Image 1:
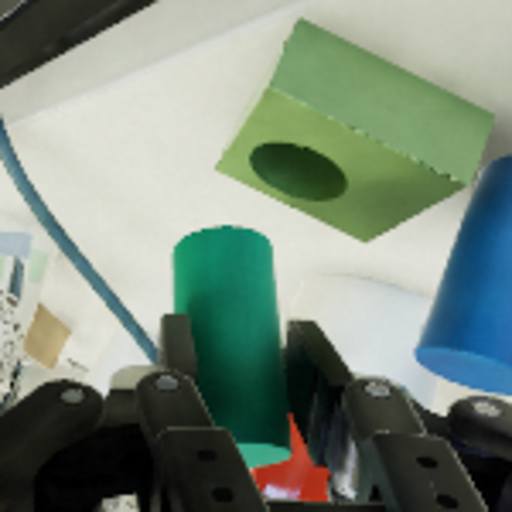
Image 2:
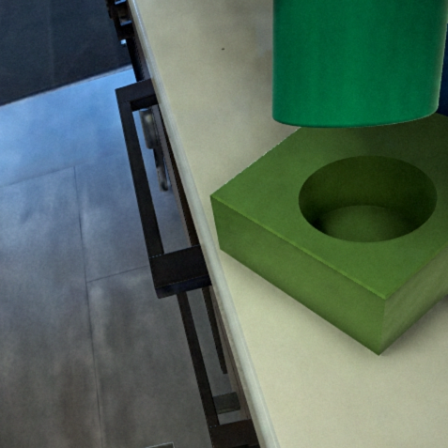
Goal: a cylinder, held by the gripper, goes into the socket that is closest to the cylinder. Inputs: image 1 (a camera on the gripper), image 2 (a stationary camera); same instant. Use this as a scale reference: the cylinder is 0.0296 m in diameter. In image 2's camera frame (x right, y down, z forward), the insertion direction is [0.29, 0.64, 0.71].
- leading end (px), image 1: (221, 251)
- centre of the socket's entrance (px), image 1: (296, 173)
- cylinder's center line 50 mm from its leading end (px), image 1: (231, 416)
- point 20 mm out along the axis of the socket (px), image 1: (272, 229)
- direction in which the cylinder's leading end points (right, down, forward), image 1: [0.02, -0.90, 0.43]
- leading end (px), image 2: (350, 114)
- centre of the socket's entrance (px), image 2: (364, 196)
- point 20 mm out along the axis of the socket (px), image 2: (369, 129)
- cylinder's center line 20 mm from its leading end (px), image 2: (357, 3)
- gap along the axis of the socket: 32.0 mm
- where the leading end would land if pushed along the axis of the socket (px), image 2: (346, 226)
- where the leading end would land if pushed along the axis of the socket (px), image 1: (262, 161)

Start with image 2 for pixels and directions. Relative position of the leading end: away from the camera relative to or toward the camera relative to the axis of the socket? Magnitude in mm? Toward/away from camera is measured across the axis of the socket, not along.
toward, 10.4 mm

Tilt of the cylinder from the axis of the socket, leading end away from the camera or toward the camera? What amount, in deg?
toward, 27 deg

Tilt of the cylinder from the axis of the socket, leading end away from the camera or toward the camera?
toward
